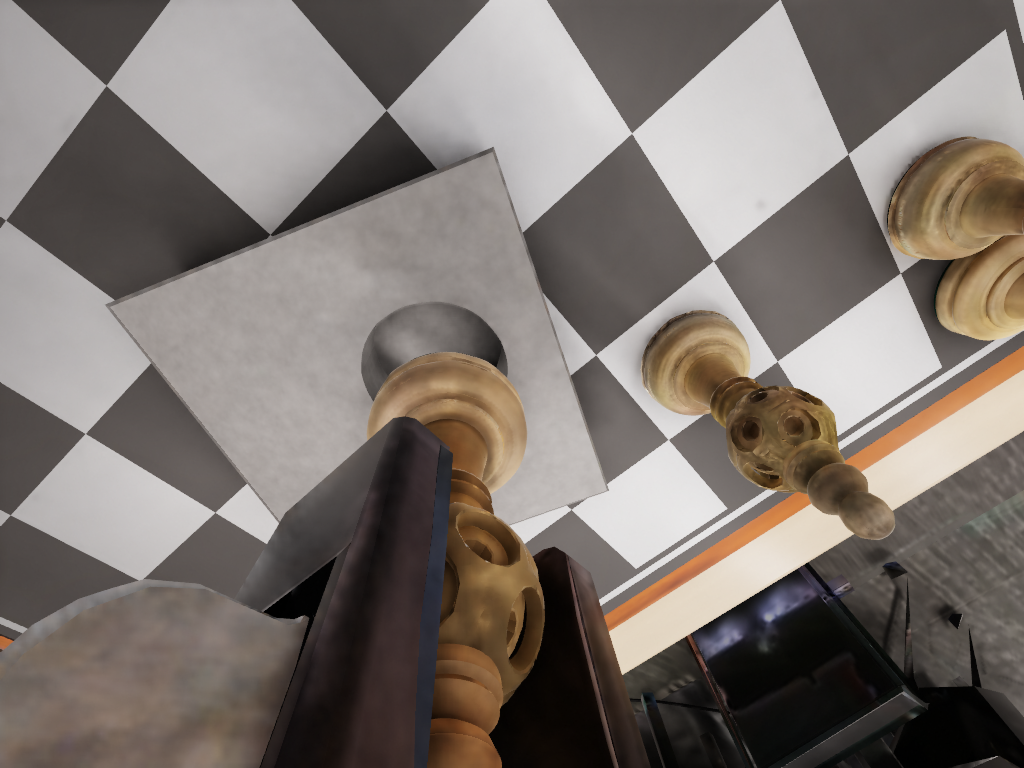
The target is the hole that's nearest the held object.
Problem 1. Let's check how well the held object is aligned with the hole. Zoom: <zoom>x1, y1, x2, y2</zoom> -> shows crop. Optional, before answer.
<zoom>300, 230, 610, 540</zoom>
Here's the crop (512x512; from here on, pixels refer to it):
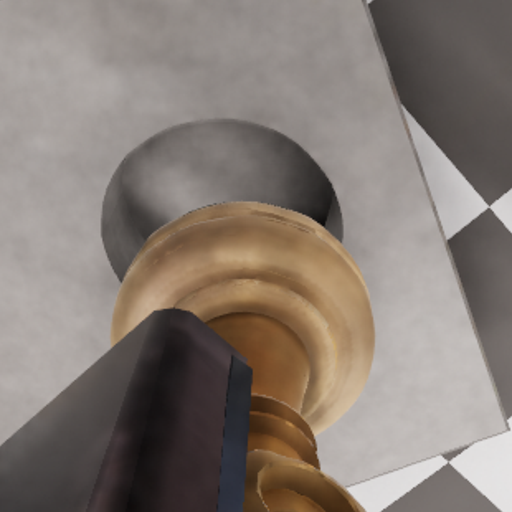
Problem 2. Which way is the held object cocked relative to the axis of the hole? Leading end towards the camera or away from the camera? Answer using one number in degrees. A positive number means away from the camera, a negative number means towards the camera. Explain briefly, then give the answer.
If it were straight, the held object would be seen about 30° from end-on
It's seen about 28° from end-on
Its rear end leans 30 - 28 = 2° towards the camera, so its leading end points away from the camera
Answer: +2
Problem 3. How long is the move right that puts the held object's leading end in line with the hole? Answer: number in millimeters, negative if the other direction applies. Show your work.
Leading end at (246, 310), hole at (224, 233)
Gap along the axis ≈ 14.3 mm
Pushed straight in, it lands at (249, 257)
Its miss has a component of 26.3 px right
Scale that way ≈ 7.67 px/mm
Offset = 26.3 / 7.67 = 3.4 mm
Answer: -3.4
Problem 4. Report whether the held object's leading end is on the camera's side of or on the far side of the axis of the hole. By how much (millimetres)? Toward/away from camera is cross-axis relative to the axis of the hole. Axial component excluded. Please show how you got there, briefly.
Leading end at (246, 310), hole at (224, 233)
Gap along the axis ≈ 14.3 mm
Pushed straight in, it lands at (249, 257)
Its miss has a component of 21.6 px away from the camera
Scale that way ≈ 6.88 px/mm
Offset = 21.6 / 6.88 = 3.1 mm
Answer: Far side, 3.1 mm
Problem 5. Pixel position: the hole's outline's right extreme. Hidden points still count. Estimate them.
(343, 243)
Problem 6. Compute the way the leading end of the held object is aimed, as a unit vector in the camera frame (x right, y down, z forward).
[-0.09, -0.41, 0.91]
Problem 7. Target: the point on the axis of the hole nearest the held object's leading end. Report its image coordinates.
(218, 284)
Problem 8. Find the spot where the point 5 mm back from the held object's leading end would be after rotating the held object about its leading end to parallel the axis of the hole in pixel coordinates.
(245, 332)
